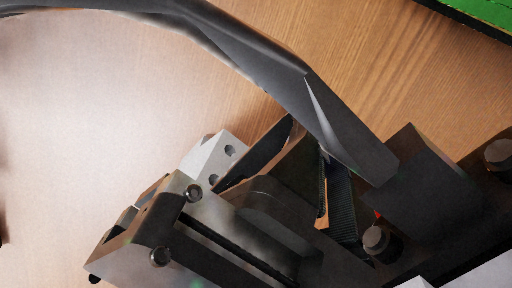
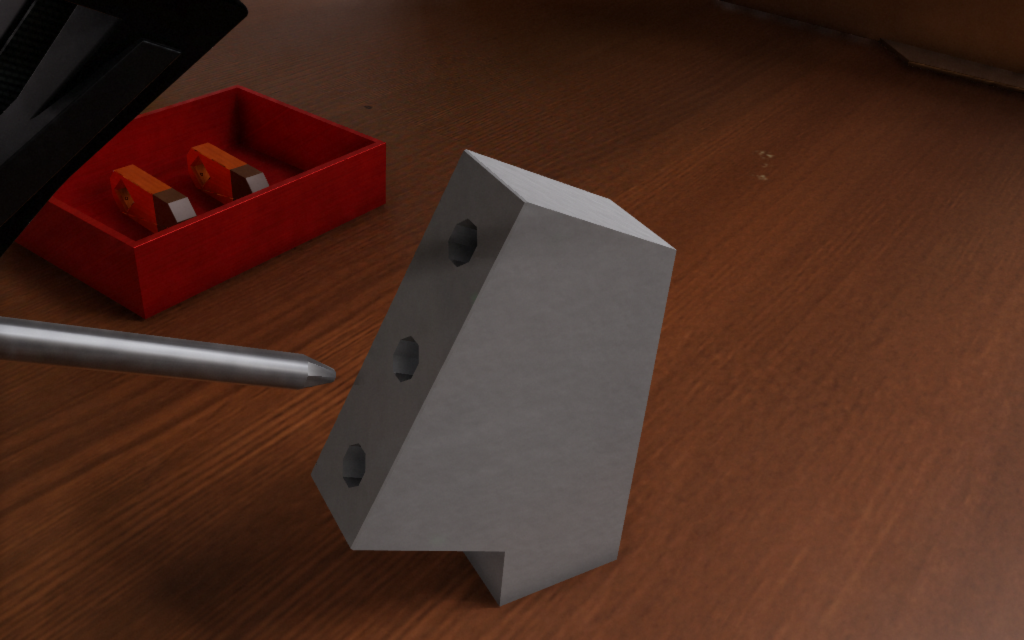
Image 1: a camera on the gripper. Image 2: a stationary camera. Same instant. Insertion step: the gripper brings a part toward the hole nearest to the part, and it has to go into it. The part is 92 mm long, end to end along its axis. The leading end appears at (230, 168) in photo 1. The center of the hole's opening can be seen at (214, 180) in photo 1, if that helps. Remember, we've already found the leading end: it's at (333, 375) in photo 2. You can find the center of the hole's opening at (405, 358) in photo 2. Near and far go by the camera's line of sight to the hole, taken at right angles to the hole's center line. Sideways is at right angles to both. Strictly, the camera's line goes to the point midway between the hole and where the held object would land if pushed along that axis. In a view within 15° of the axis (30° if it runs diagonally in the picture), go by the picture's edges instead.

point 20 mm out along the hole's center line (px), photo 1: (229, 172)
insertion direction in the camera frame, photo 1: [-0.56, 0.33, 0.76]
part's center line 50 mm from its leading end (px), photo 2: (68, 346)
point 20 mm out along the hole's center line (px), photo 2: (318, 344)
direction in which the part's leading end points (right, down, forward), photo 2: [0.76, 0.13, 0.64]
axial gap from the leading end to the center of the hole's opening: 12.7 mm
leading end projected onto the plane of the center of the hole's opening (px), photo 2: (387, 383)
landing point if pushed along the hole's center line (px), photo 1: (221, 173)

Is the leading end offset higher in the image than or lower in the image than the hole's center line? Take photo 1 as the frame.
higher

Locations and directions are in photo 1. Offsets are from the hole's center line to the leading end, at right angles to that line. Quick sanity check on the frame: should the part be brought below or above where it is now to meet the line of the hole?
Below

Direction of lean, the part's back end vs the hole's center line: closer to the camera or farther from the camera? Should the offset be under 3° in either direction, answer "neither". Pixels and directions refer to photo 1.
neither

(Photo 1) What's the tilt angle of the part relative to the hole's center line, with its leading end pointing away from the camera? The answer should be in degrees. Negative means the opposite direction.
-1

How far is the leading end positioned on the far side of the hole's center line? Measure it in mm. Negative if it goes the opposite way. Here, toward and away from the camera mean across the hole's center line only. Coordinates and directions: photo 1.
7.4

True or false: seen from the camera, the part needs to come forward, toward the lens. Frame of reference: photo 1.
True

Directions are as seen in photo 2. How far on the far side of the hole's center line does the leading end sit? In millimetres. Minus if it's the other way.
5.3

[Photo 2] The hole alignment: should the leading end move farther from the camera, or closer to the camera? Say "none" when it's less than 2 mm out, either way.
closer

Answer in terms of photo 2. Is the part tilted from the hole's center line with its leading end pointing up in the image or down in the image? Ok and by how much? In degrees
up, 1°
